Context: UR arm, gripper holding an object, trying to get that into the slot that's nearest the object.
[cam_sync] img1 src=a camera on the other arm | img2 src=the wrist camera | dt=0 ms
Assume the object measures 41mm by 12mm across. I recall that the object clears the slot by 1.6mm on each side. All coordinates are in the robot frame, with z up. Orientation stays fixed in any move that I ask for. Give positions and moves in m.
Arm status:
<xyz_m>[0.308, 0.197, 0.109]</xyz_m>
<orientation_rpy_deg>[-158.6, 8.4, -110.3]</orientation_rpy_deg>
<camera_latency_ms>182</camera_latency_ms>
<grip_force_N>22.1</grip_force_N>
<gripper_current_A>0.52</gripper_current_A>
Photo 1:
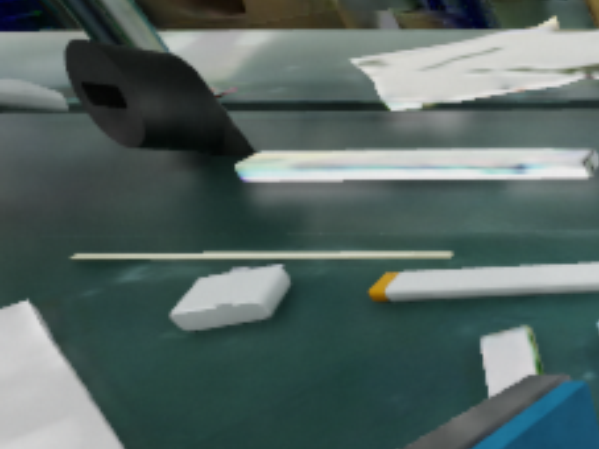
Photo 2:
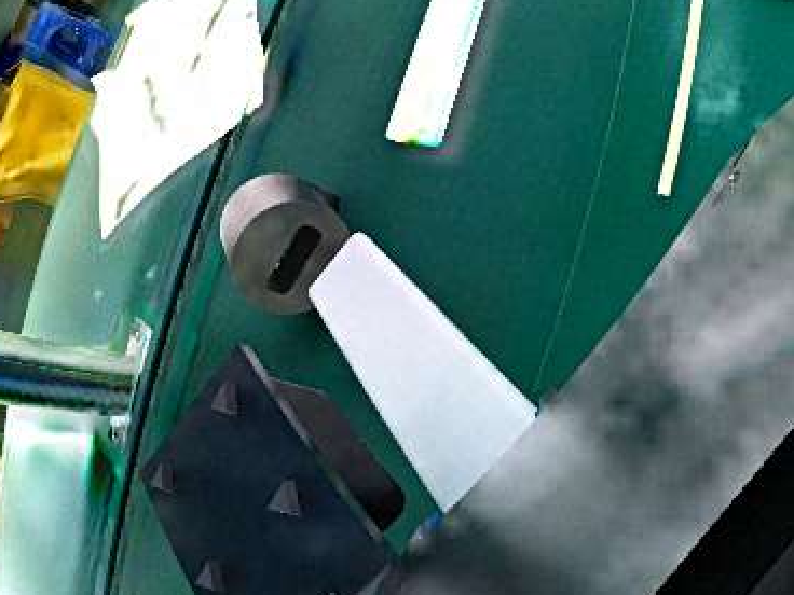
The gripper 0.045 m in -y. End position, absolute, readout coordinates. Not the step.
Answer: [0.308, 0.152, 0.109]
